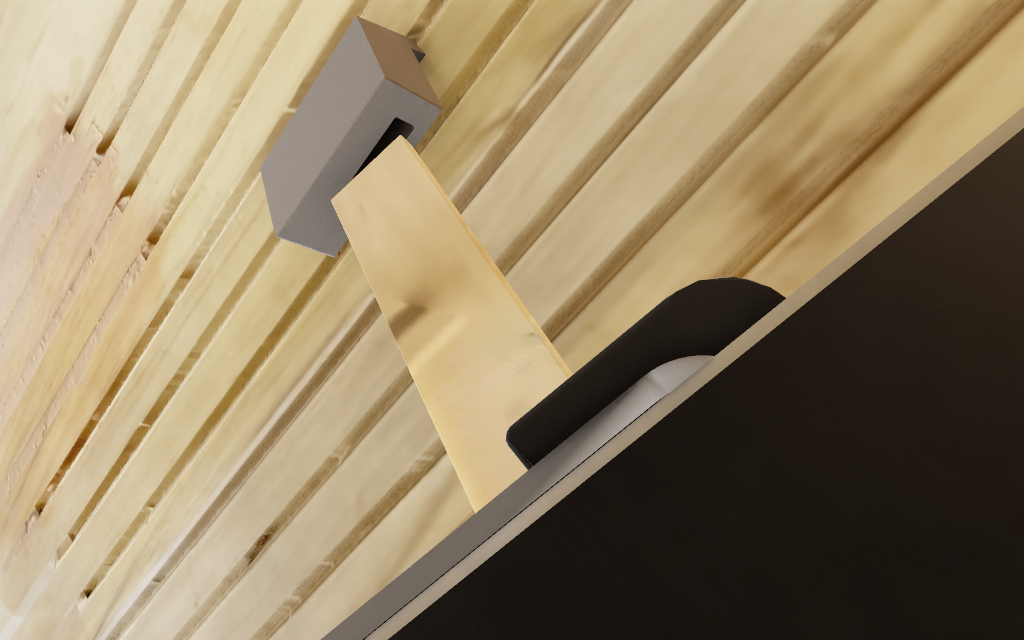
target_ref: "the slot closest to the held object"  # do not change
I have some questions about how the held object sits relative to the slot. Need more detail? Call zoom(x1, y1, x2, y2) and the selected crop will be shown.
zoom(60, 0, 640, 580)
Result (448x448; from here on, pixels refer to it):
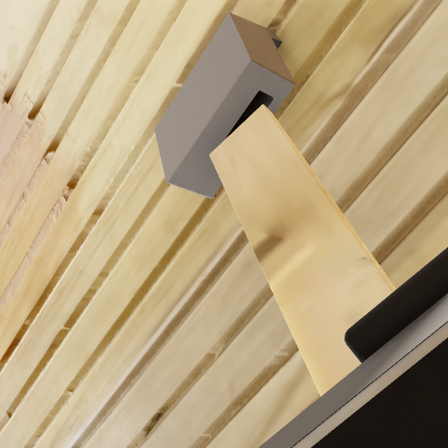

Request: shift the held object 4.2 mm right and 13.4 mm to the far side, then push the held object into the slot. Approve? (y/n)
No. Tilt the held object's rear end 5° left and 7° to the far side, pivoting on its leading end. Turn it 15° counterclockwise, as seen from its rear end. Then make that move, and push it straight in.
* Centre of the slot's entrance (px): (246, 122)
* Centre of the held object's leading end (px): (240, 133)
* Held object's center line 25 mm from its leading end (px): (257, 163)
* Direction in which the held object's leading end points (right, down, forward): [-0.38, -0.58, 0.72]
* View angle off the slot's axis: 36°
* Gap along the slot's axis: 23.9 mm
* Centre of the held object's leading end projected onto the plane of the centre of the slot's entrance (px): (227, 101)
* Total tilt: 9°
